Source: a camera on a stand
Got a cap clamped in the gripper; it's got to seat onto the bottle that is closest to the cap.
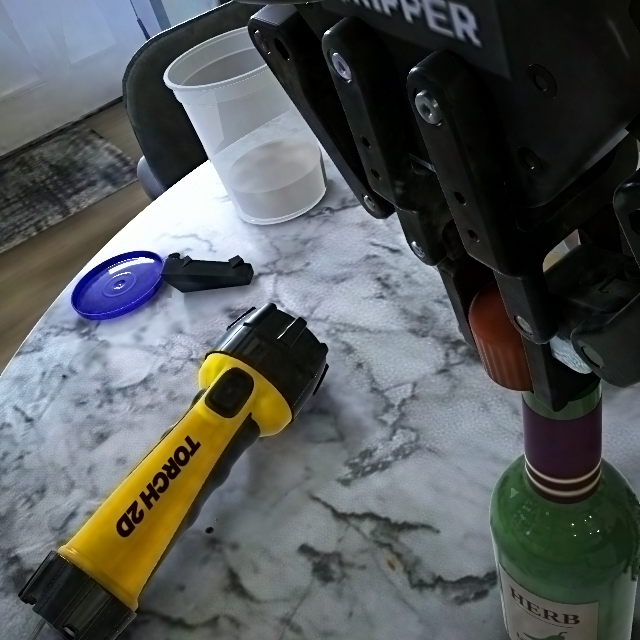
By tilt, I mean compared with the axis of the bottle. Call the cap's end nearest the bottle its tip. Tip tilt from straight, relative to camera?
9° away from the camera.
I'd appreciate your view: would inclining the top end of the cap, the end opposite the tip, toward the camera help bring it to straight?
No
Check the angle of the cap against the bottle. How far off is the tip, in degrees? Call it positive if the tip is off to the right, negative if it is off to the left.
+5°
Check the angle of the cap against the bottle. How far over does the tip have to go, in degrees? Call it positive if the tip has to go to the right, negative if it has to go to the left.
-5°
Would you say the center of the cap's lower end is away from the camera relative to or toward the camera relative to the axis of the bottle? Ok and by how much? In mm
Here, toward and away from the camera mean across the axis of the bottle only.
Away, 4.0 mm
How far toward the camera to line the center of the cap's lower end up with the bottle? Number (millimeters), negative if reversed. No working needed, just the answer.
4.0
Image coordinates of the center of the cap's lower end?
x=525, y=354
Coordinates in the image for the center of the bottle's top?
x=560, y=372
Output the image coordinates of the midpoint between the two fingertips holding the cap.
x=535, y=353
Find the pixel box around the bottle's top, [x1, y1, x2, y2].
[521, 345, 601, 402]
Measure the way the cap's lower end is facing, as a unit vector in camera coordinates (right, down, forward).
[0.36, 0.59, 0.72]
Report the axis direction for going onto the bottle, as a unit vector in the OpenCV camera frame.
[0.25, 0.72, 0.65]
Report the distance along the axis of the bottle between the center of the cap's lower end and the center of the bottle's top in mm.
3.2 mm
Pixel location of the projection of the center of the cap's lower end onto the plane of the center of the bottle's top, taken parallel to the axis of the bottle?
x=526, y=362
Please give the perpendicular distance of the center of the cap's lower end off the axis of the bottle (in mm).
9.7 mm
